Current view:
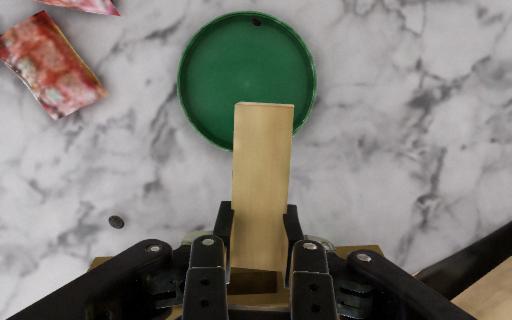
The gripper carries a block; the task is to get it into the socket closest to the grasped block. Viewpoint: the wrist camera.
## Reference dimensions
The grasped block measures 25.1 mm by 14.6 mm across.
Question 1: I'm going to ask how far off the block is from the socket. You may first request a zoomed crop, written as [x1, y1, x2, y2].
[100, 50, 370, 320]
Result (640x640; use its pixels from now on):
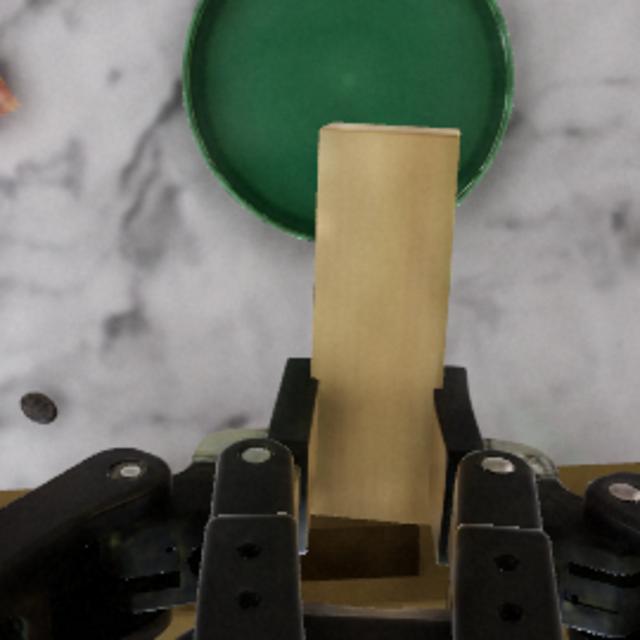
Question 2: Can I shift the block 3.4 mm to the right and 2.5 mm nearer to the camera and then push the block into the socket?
No. That move goes the wrong way. Tilt the block's rear end 5° to the left and 9° nearer to the camera, pivoting on its leading end. Turn it 8° anticlockwise, as seen from its rear end. Move the block 3.4 mm to the left and 2.5 mm nearer to the camera. Then guide it straight in.
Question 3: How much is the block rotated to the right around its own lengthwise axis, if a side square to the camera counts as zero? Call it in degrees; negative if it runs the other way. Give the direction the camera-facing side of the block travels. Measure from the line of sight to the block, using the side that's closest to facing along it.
-4
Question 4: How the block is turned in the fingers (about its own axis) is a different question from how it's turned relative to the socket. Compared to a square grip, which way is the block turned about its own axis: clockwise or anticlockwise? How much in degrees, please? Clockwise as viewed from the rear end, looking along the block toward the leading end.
6° clockwise
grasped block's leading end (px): (372, 503)
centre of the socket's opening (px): (357, 551)
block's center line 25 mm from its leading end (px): (378, 387)
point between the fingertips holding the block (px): (373, 406)
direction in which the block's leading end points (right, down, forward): [-0.05, 0.97, 0.22]
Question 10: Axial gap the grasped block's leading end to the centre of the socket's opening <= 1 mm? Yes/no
no
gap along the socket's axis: 10.1 mm
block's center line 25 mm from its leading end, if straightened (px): (368, 396)
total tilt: 10°
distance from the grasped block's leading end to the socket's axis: 4.2 mm
